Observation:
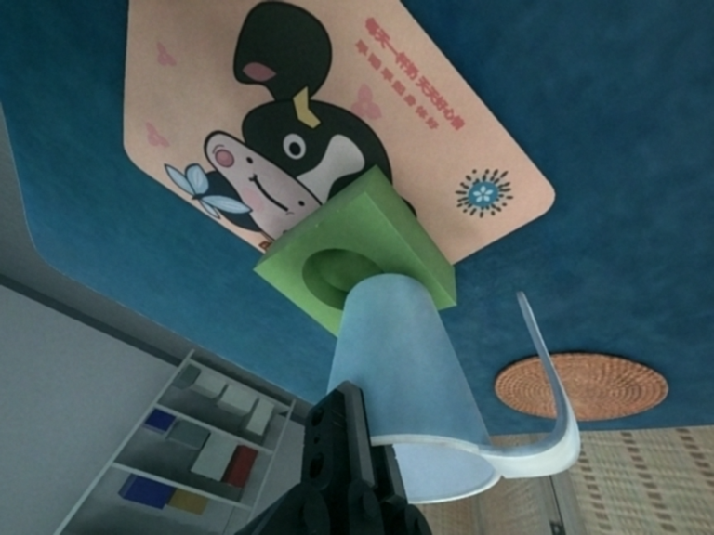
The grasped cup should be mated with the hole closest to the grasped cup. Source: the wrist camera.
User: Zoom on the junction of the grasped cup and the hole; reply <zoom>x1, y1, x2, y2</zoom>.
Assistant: <zoom>190, 115, 610, 535</zoom>
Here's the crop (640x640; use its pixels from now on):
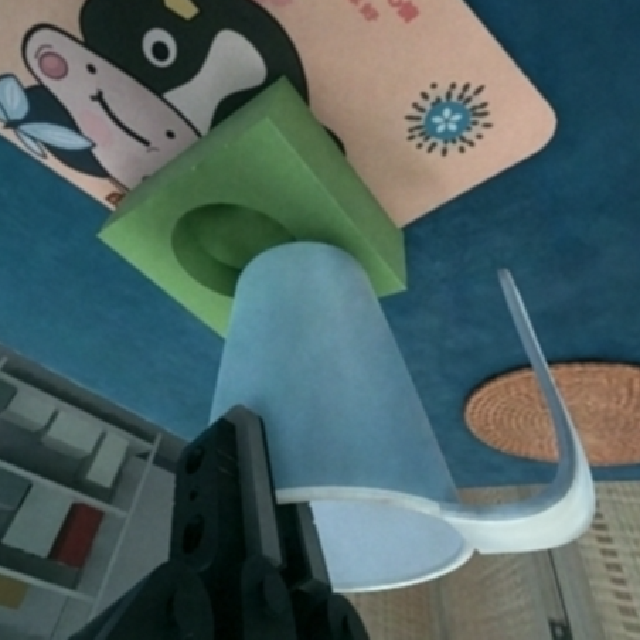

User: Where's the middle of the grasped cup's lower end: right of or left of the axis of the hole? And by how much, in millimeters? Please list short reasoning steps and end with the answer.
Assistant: Leading end at (301, 289), hole at (236, 257)
Gap along the axis ≈ 7.1 mm
Pushed straight in, it lands at (303, 278)
Its miss has a component of 70.3 px right
Scale that way ≈ 2.02 px/mm
Offset = 70.3 / 2.02 = 34.8 mm
Answer: 34.8 mm right

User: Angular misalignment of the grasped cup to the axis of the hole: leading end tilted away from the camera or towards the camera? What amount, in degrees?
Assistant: 9° away

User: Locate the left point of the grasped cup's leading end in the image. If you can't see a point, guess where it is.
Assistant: (239, 280)

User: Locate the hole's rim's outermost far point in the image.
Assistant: (230, 297)

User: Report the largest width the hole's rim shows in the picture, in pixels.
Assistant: 138

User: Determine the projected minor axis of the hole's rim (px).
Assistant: 91

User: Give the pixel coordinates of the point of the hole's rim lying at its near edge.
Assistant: (244, 206)

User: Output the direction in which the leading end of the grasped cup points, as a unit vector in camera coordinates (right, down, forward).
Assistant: [0.03, -0.59, 0.81]

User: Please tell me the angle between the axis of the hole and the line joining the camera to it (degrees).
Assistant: 49
